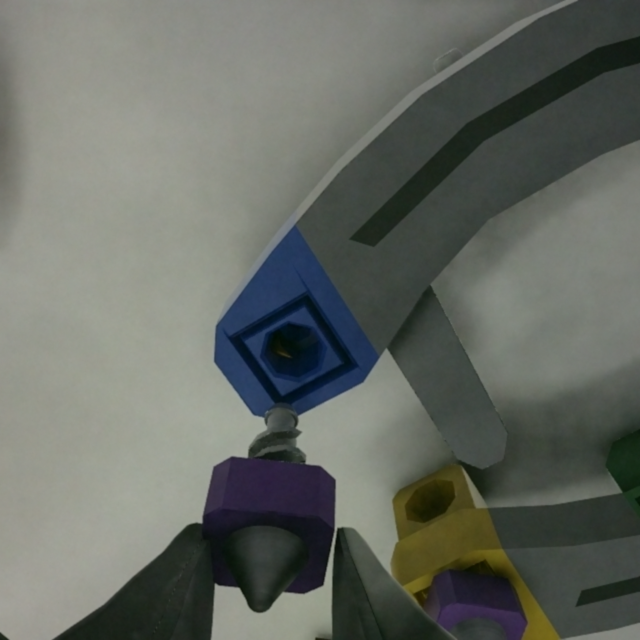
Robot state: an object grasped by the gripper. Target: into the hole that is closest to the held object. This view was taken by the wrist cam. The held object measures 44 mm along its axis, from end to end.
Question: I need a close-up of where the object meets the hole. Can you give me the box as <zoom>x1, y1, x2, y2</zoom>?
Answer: <zoom>100, 290, 380, 570</zoom>
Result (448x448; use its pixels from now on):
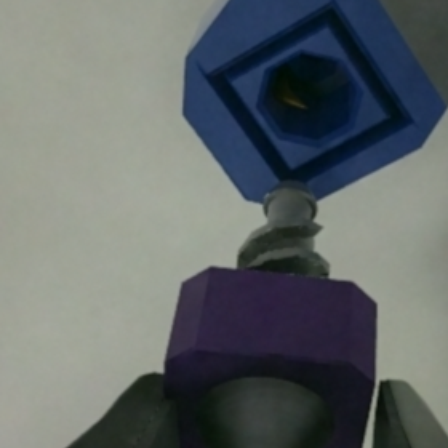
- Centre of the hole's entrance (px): (309, 99)
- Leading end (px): (291, 193)
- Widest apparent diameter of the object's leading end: 49 px
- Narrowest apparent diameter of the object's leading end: 36 px
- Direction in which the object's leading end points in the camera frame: [0.04, -0.57, 0.82]
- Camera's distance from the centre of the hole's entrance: 14.2 cm
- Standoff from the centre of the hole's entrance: 8.6 mm
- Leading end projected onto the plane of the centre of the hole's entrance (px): (295, 162)
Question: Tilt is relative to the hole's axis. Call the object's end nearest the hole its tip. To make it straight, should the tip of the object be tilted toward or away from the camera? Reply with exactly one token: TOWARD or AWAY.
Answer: AWAY
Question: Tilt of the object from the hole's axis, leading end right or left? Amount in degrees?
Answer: 0°
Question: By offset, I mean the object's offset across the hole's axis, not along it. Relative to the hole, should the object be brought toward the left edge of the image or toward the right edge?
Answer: It should be brought toward the right edge.
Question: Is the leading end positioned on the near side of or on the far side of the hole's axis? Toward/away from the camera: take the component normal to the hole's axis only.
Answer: Far side
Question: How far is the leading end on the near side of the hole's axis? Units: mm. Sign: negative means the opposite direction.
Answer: -9.6
